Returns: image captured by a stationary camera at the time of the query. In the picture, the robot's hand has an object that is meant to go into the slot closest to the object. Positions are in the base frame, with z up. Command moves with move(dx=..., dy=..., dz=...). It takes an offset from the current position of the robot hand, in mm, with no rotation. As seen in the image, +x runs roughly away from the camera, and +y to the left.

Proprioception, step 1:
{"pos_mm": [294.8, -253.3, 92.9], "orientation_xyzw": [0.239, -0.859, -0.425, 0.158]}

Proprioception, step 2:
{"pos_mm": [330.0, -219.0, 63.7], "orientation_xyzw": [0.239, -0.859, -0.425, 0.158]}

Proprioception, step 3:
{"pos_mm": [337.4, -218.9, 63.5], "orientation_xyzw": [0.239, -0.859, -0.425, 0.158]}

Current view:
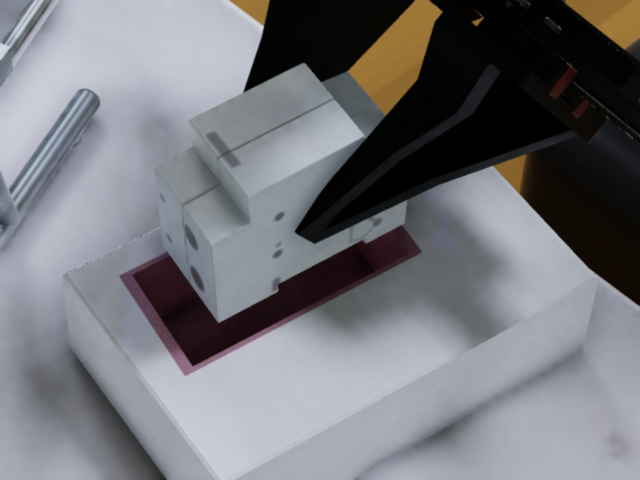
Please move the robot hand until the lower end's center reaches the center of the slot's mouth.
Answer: move(dx=-5.1, dy=4.1, dz=-6.7)

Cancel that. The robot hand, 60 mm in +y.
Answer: move(dx=0.0, dy=60.0, dz=0.0)
